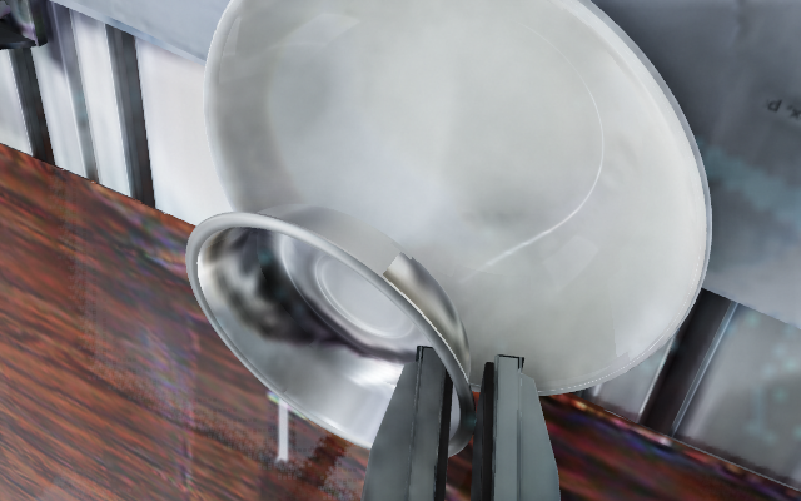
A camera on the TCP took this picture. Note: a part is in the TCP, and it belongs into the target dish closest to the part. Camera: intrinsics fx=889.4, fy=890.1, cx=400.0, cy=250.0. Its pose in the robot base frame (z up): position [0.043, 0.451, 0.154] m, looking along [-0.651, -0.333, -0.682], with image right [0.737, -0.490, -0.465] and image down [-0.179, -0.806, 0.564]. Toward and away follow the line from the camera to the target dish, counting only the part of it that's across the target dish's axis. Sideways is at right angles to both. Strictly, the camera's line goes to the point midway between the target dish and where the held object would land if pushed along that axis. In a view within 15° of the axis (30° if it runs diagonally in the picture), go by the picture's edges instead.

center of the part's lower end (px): (365, 293)
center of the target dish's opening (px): (426, 197)
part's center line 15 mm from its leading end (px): (322, 347)
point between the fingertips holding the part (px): (464, 388)
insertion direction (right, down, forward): [0.47, -0.56, 0.68]
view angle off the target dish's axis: 43 degrees
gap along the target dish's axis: 7.2 mm
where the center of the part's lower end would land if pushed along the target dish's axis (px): (382, 272)
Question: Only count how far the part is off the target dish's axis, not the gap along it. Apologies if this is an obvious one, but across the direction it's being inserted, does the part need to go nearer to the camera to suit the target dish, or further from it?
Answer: nearer
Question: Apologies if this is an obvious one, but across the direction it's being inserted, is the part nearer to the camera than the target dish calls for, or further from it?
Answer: further
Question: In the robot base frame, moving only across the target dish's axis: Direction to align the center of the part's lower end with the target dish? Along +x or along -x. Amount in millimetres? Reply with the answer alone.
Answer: +x, 20.2 mm
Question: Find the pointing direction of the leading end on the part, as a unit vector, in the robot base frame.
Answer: [0.14, 0.08, -0.99]
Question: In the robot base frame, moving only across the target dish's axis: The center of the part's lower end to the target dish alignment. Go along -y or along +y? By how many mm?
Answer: +y, 13.2 mm
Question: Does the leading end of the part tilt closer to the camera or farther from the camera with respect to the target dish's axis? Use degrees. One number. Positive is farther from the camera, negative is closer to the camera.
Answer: -9
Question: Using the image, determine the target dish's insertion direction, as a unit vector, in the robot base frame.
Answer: [0.00, 0.00, -1.00]
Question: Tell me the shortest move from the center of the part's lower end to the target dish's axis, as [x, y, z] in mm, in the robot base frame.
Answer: [20.2, 13.2, 0.0]
